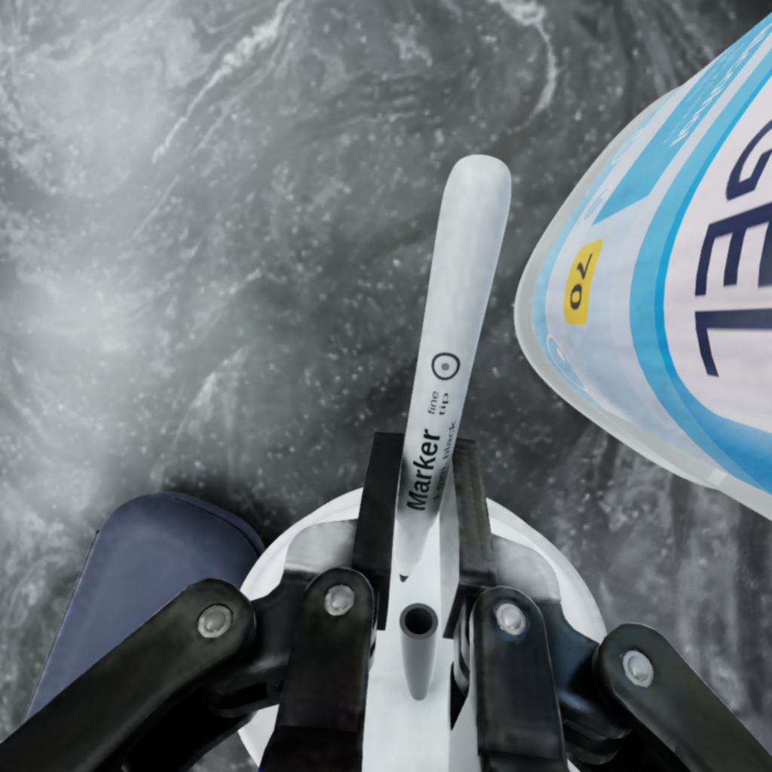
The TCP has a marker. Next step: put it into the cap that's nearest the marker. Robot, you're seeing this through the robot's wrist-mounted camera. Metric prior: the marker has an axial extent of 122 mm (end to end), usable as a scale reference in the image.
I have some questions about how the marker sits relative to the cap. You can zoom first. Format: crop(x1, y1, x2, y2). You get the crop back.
crop(310, 480, 540, 710)
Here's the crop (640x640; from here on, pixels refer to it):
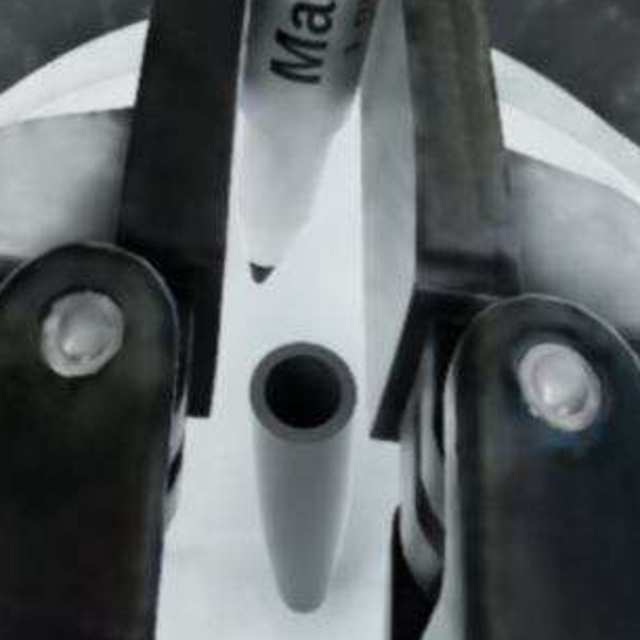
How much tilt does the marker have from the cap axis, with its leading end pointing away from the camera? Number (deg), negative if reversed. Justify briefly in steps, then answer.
Leading end at (258, 279)
30 mm back along its center line: (289, 122)
If it were straight, that would be at (253, 87)
The difference has a component of 31.9 px nearer to the camera
At about 8.24 px/mm, that's 31.9 / 8.24 = 3.9 mm
Its rear end leans asin(3.9 / 30) = 7° that way, so its leading end points further from the camera
Final answer: 7
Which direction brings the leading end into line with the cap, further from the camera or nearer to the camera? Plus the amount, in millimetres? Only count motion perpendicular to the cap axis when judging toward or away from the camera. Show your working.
Leading end at (258, 279), cap at (302, 391)
Gap along the axis ≈ 26.8 mm
Pushed straight in, it lands at (262, 417)
Its miss has a component of 26.8 px nearer to the camera
Scale that way ≈ 8.0 px/mm
Offset = 26.8 / 8.0 = 3.4 mm
Final answer: 3.4 mm further
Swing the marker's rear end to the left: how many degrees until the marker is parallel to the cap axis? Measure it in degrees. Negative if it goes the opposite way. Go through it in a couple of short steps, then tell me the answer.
Leading end at (258, 279)
30 mm back along its center line: (289, 122)
If it were straight, that would be at (253, 87)
The difference has a component of 35.3 px to the right
At about 10.61 px/mm, that's 35.3 / 10.61 = 3.3 mm
Its rear end leans asin(3.3 / 30) = 6° that way, so its leading end points to the left
Final answer: 6
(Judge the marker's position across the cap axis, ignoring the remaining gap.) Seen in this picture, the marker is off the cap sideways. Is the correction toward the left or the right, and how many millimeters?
Toward the right, 4.8 mm
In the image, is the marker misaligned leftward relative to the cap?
Yes
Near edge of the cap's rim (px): (303, 429)
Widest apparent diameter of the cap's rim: 79 px
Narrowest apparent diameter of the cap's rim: 73 px
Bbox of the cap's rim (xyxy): [264, 355, 342, 428]
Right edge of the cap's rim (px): (342, 391)
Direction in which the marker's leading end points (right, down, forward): [-0.07, 0.74, 0.67]
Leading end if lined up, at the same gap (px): (303, 252)
